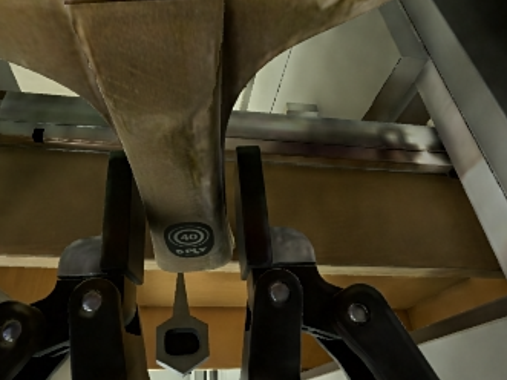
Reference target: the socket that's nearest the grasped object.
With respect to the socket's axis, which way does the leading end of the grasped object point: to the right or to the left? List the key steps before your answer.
Leading end at [195, 246]
50 mm back along its center line: [184, 173]
If it were straight, that would be at [201, 174]
The difference has a component of 16.6 px to the left
At about 3.36 px/mm, that's 16.6 / 3.36 = 4.9 mm
Its back end leans asin(4.9 / 50) = 6° that way, so its leading end points to the right
So: right
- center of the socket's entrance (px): [182, 341]
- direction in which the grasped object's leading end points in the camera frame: [-0.01, 0.52, 0.86]
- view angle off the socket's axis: 11°
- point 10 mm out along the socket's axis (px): [182, 338]

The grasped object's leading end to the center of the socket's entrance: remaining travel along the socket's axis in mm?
Unclear when looking along the axis: about 194 to 229 mm. A look from the side would settle it.
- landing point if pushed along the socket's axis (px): [186, 343]
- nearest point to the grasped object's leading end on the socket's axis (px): [185, 242]
